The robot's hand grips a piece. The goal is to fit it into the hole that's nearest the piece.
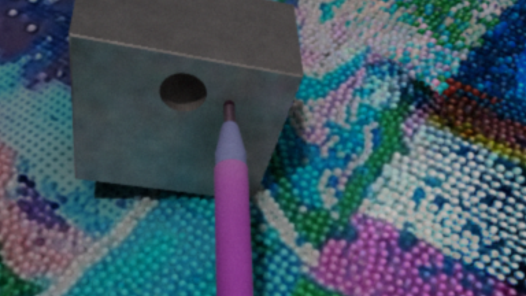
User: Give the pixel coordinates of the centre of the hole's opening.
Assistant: [183, 93]
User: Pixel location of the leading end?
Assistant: [229, 103]
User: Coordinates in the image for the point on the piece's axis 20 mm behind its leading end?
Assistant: [231, 183]
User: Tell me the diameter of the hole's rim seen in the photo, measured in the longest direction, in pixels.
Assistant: 47
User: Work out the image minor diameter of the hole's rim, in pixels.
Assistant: 38
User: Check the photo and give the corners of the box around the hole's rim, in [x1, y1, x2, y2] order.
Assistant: [159, 73, 206, 111]
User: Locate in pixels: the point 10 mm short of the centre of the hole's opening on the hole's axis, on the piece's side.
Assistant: [182, 126]
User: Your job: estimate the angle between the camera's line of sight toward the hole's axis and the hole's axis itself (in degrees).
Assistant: 40
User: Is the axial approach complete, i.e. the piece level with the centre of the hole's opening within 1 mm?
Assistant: yes
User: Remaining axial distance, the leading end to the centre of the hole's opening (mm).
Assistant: 0.5 mm
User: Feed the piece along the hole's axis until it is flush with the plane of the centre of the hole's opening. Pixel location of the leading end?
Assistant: [229, 101]
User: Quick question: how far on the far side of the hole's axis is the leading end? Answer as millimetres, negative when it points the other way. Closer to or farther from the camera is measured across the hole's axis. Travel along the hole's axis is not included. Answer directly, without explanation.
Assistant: +2.2
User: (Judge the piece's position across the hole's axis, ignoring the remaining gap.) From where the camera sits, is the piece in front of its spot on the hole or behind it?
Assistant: behind
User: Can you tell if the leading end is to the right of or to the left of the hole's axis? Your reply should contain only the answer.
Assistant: right
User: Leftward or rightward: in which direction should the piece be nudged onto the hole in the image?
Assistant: Leftward
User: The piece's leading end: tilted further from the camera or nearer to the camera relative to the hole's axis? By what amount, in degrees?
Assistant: 11° nearer
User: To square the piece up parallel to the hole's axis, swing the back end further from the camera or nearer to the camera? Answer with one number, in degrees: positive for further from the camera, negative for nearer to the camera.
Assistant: -11
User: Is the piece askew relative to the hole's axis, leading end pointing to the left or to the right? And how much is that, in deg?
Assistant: 0°
